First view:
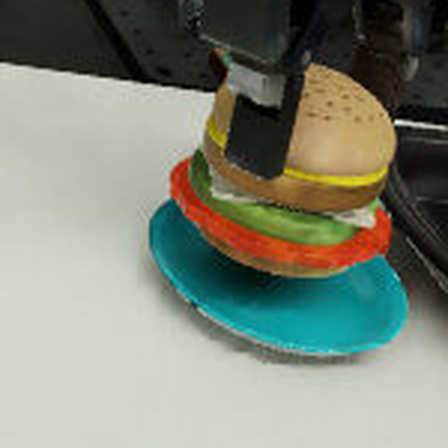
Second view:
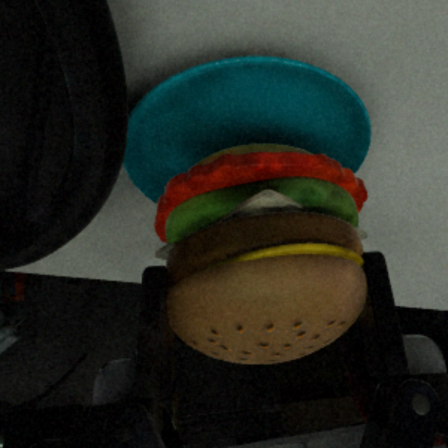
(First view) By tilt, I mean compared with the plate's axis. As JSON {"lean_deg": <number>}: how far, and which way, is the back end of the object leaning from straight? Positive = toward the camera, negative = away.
{"lean_deg": -3}
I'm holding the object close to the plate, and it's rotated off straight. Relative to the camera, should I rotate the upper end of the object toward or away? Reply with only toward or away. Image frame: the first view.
toward
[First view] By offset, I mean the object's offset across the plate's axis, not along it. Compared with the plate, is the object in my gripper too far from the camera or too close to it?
It's too far from the camera.
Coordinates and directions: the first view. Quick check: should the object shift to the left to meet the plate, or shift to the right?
It should shift to the right.
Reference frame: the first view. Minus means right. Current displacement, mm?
5.3 mm
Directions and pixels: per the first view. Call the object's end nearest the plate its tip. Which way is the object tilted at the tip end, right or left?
Right
